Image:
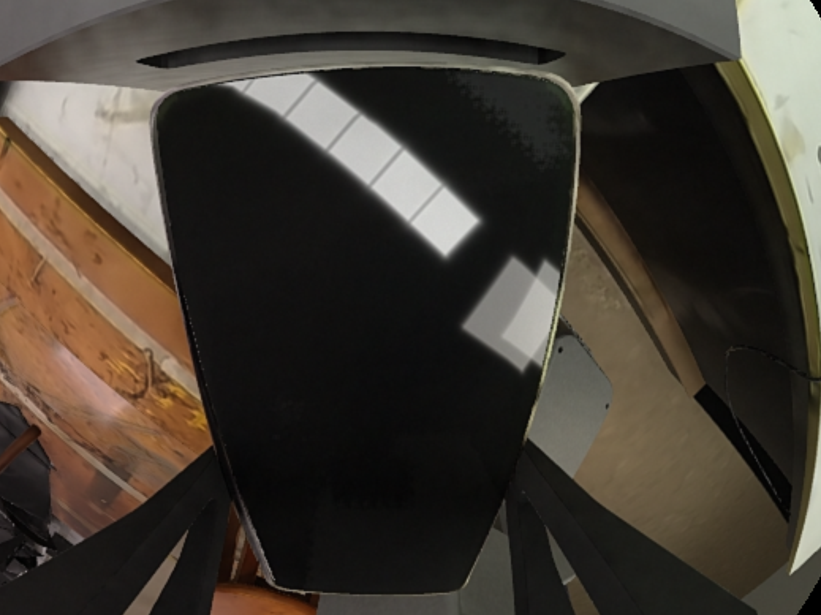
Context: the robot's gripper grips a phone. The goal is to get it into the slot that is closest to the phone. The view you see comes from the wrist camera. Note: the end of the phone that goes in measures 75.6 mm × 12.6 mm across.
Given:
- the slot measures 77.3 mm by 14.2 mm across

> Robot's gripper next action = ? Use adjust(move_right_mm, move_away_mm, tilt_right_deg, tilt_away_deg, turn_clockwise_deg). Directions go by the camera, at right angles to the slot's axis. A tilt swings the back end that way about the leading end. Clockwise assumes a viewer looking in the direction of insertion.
adjust(-2.8, 2.7, -3, -1, -2)
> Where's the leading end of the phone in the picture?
[358, 64]
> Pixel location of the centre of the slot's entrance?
[341, 42]
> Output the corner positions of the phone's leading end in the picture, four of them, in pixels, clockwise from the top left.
[151, 88], [569, 69], [541, 77], [181, 91]
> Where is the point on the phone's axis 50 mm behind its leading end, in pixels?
[368, 330]
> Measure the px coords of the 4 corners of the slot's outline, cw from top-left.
[129, 61], [570, 53], [541, 66], [167, 69]
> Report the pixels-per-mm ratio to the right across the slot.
5.7
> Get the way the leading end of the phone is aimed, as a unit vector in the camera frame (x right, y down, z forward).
[-0.06, -0.91, -0.40]
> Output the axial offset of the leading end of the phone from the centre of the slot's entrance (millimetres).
4.7 mm
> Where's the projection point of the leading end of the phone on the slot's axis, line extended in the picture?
[341, 66]
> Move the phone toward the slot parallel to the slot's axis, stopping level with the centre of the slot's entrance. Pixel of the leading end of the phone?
[357, 38]
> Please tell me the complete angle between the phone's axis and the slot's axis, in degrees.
3 degrees
